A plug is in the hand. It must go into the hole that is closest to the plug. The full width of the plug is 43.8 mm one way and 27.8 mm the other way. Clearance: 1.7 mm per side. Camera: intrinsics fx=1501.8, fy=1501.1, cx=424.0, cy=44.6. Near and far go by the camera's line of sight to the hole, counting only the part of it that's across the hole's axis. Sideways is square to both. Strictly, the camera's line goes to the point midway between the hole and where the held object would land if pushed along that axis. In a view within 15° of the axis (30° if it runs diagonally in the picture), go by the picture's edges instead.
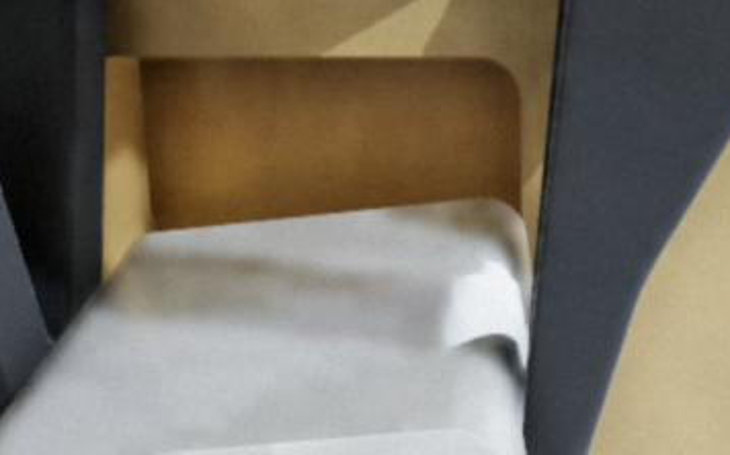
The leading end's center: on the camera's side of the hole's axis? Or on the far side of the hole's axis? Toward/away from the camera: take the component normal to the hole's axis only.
Far side

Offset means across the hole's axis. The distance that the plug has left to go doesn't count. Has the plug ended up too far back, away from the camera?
Yes

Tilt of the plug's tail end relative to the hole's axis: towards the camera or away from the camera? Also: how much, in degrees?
Towards, 1 degree

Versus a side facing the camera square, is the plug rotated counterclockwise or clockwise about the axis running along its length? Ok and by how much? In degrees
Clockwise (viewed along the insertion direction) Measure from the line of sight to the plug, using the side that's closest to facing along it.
Counterclockwise, 26 degrees

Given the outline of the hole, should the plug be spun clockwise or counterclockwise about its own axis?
Clockwise

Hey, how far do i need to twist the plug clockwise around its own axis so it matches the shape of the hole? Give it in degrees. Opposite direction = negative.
7
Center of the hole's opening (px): (299, 197)
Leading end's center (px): (336, 332)
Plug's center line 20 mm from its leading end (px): (305, 423)
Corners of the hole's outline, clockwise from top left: (70, 56), (520, 56), (523, 335), (95, 327)
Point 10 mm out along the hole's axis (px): (282, 233)
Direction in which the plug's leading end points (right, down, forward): [0.09, -0.25, 0.96]
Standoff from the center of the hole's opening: 1 mm
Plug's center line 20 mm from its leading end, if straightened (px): (304, 426)
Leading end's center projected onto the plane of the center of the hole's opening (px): (338, 326)
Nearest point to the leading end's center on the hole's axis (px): (297, 202)
